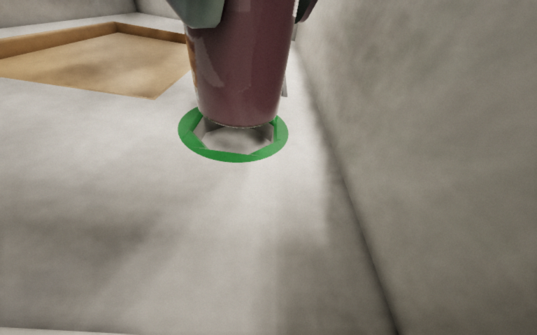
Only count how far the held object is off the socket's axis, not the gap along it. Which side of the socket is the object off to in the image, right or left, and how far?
Right, 1.0 mm
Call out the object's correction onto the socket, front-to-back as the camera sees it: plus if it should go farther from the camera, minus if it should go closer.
-1.5 mm
